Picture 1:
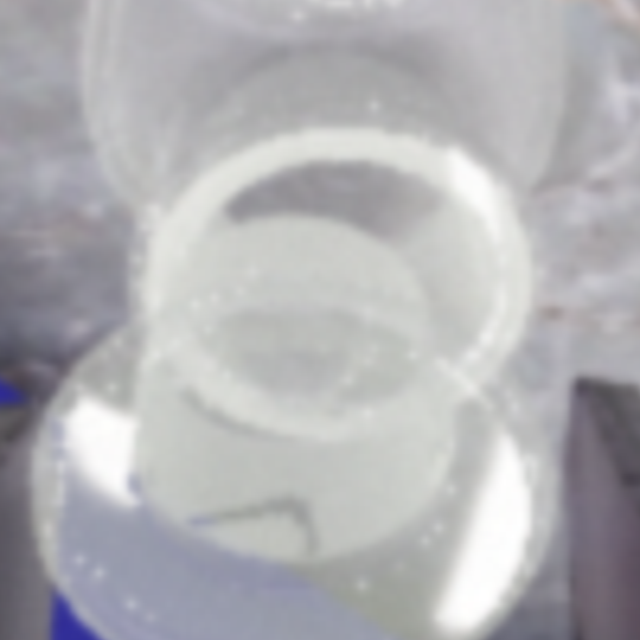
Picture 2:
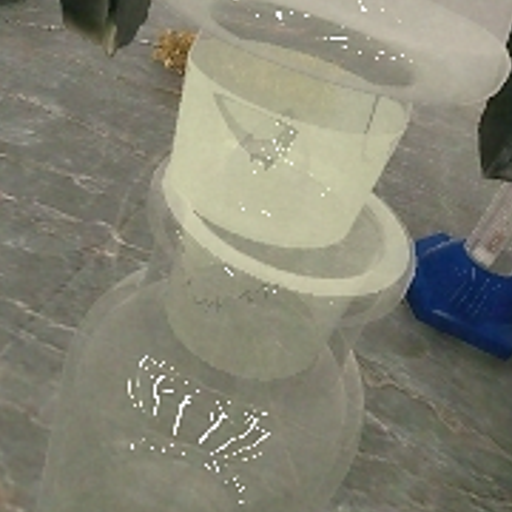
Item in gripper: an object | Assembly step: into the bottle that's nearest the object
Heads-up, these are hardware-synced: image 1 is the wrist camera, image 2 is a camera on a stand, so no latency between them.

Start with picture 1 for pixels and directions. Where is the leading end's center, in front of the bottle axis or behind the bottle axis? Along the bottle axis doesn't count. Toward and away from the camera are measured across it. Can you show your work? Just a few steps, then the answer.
Picture 1: leading end at (291, 333), bottle at (339, 291)
Picture 2: leading end at (261, 193), bottle at (289, 208)
Let g be the gap along the axis, d the offset away from picture 1's camera, and s the offset to the right in picture 1
s ≈ -4.0 mm
In picture 1 it looks 3.2 mm out along the axis: 0.61 g + 0.79 d + 0.02 s = 3.2
In picture 2 it looks 0.4 mm out along the axis: 0.87 g - 0.5 d + 0.06 s = 0.4
Solving: g = 2.2 mm, d = 2.5 mm
Final answer: Behind
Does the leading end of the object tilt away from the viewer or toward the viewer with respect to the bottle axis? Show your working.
Leading end at (291, 333)
20 mm back along its center line: (292, 488)
If it were straight, that would be at (297, 503)
The difference has a component of 14.7 px toward the viewer
At about 9.99 px/mm, that's 14.7 / 9.99 = 1.5 mm
Its back end leans asin(1.5 / 20) = 4° that way, so its leading end points away from the viewer
Final answer: Away
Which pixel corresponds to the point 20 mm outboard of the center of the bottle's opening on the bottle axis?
(350, 456)
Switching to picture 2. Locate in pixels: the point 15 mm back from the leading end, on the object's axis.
(303, 72)
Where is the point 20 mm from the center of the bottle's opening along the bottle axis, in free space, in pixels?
(351, 56)
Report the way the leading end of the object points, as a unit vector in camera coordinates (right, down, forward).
[-0.27, 0.81, 0.52]
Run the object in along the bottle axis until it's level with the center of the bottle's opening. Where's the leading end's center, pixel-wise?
(255, 208)
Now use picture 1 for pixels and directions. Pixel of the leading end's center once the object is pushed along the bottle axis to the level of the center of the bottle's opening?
(290, 317)
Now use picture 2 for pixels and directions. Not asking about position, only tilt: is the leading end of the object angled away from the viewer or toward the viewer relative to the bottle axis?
Toward
